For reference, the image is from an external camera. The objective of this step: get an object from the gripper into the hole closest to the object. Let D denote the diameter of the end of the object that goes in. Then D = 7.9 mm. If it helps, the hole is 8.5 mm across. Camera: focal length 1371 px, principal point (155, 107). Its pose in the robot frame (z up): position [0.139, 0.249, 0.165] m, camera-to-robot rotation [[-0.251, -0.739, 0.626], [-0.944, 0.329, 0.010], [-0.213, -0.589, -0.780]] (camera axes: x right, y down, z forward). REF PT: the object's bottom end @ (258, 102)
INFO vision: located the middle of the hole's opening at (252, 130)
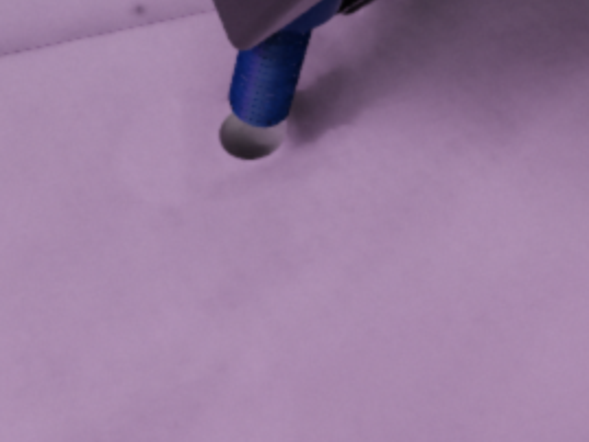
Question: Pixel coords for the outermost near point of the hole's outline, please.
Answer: (259, 157)

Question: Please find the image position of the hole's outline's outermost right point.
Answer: (285, 122)

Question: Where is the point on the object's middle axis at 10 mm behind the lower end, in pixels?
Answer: (272, 49)

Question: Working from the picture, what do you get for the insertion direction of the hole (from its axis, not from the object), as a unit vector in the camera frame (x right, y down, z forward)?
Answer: [0.21, 0.59, 0.78]

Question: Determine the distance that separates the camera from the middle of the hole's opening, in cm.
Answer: 18.0 cm

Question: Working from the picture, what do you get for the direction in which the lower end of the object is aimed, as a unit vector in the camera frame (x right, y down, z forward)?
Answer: [-0.10, 0.63, 0.77]

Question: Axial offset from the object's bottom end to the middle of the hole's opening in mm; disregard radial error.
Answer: 8.8 mm

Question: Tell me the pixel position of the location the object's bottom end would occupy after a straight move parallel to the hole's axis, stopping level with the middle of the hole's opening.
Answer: (269, 142)

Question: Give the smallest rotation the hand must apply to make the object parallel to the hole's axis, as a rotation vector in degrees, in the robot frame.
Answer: [-18, 3, 0]

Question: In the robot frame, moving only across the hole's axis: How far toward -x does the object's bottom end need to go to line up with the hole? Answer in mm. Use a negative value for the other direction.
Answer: -2.7

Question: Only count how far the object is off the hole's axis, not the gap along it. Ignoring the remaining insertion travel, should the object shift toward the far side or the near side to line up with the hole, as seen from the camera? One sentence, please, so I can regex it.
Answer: It should shift toward the far side.

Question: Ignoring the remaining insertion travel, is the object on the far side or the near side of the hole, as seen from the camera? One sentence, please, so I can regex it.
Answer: It is on the near side.

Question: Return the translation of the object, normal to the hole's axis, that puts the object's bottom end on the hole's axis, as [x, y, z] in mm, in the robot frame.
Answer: [2.7, 1.5, 0.0]

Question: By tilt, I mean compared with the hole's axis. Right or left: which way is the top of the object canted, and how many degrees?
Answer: Right, 18 degrees

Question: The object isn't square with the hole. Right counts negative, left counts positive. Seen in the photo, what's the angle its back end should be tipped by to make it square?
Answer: 18°
